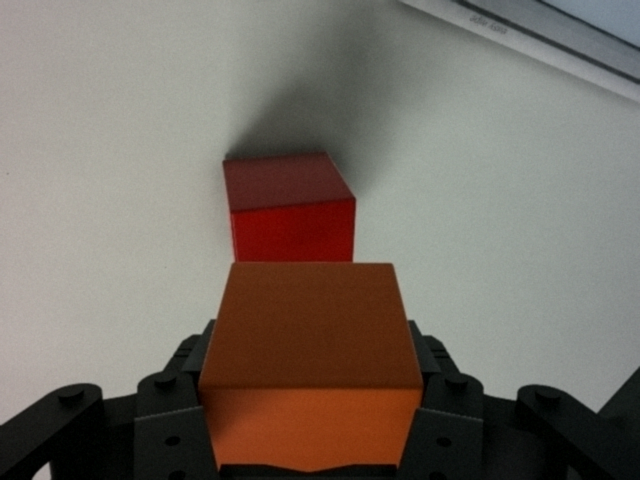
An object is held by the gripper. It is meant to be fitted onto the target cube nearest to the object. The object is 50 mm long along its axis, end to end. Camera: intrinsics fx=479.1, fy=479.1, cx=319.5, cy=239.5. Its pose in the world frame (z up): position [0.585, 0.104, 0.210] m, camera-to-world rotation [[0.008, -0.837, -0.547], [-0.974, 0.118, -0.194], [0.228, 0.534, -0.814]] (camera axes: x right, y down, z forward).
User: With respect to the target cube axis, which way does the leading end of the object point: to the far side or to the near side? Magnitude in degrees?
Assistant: 5° to the far side
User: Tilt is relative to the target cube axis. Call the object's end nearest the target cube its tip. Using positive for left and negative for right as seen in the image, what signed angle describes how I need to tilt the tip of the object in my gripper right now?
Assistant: 12°
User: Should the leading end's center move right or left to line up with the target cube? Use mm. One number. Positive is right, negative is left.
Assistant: +1.7
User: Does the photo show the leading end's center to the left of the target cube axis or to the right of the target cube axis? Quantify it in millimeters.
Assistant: 1.7 mm left
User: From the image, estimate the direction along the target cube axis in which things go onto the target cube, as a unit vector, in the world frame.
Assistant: [0.00, 0.00, -1.00]
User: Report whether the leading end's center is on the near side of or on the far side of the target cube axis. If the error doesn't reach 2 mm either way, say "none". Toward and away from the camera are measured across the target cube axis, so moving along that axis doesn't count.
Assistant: near side
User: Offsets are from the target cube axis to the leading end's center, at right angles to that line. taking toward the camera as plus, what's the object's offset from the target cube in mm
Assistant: +4.3 mm
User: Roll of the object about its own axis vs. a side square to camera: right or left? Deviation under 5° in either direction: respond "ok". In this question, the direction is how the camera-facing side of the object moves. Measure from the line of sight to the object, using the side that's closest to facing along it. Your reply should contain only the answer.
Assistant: ok
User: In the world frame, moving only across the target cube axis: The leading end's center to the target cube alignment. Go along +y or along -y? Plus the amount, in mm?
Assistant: 2.7 mm -y
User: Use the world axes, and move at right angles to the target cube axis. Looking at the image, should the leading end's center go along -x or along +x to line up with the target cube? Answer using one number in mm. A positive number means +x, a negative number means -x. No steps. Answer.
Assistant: -3.7
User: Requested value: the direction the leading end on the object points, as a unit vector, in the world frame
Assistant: [-0.04, -0.22, -0.97]
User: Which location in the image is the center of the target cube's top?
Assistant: (296, 257)
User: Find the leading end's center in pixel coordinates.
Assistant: (312, 322)
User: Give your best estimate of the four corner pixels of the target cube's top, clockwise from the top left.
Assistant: (229, 212), (357, 198), (351, 295), (240, 312)
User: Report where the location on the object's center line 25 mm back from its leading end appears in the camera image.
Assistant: (311, 379)
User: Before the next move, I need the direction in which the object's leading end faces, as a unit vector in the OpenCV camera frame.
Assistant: [-0.01, -0.51, 0.86]
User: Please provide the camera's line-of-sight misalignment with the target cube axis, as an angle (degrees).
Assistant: 37
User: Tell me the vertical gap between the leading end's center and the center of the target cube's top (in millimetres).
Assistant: 43.3
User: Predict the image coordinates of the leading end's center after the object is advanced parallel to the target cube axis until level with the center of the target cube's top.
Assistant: (289, 251)
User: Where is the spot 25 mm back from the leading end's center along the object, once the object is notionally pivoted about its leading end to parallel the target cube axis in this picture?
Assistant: (330, 380)
